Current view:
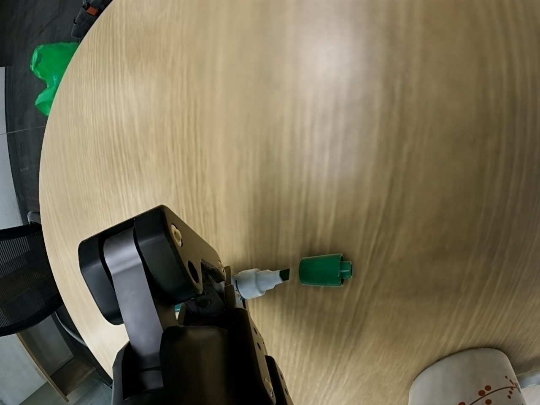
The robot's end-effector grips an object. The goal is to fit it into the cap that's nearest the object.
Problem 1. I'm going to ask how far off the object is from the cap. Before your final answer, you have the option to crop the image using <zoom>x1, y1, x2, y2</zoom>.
<zoom>220, 230, 320, 330</zoom>
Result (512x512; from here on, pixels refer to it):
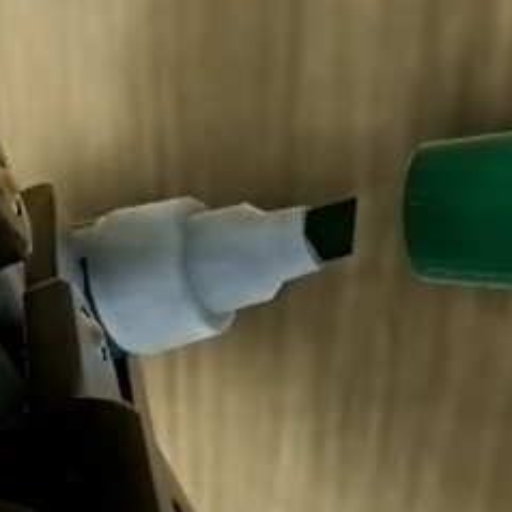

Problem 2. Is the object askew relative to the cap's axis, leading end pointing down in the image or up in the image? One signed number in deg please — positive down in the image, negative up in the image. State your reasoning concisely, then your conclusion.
Leading end at (361, 216)
30 mm back along its center line: (120, 278)
If it were straight, that would be at (120, 214)
The difference has a component of 63.3 px down in the image
At about 8.48 px/mm, that's 63.3 / 8.48 = 7.5 mm
Its rear end leans asin(7.5 / 30) = 14° that way, so its leading end points up in the image
Final answer: -14

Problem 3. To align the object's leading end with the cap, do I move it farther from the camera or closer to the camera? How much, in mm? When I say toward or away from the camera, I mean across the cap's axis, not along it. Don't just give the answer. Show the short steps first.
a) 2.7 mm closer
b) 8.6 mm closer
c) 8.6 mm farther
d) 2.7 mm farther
Leading end at (361, 216), cap at (422, 212)
Gap along the axis ≈ 4.3 mm
Pushed straight in, it lands at (399, 216)
Its miss has a component of 23.6 px closer to the camera
Scale that way ≈ 2.76 px/mm
Offset = 23.6 / 2.76 = 8.6 mm
Final answer: c
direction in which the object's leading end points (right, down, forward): [0.91, -0.32, -0.27]
